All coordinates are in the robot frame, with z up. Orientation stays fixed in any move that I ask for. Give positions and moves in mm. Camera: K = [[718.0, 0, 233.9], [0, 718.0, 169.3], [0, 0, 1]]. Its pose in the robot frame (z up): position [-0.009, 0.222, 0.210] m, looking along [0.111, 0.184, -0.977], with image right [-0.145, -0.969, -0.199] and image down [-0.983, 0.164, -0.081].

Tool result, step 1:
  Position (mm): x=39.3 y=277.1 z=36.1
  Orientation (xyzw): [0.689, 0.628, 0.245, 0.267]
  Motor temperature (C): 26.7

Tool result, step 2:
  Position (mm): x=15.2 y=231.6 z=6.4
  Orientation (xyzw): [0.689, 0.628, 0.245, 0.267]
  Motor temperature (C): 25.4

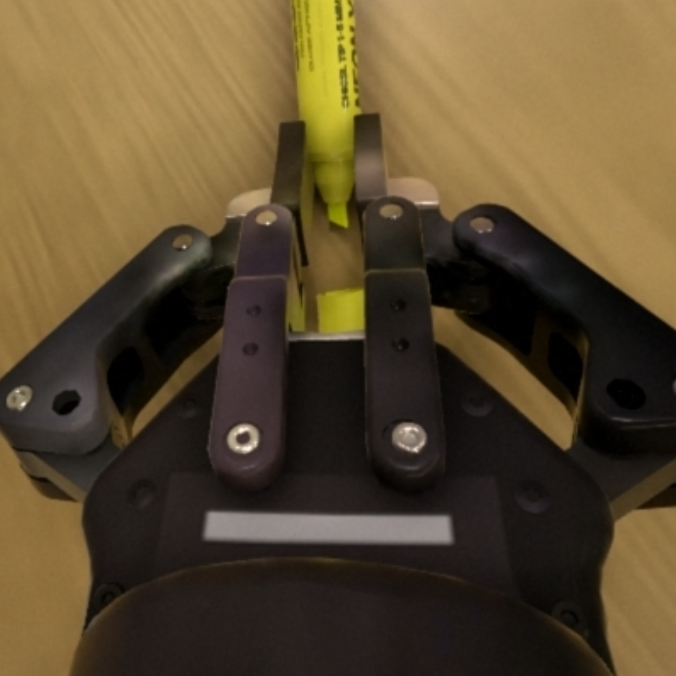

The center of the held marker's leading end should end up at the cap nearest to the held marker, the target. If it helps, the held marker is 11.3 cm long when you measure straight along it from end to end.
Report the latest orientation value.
[0.689, 0.628, 0.245, 0.267]

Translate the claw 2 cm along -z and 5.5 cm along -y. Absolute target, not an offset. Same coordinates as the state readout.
x=15.2 y=176.6 z=-13.6
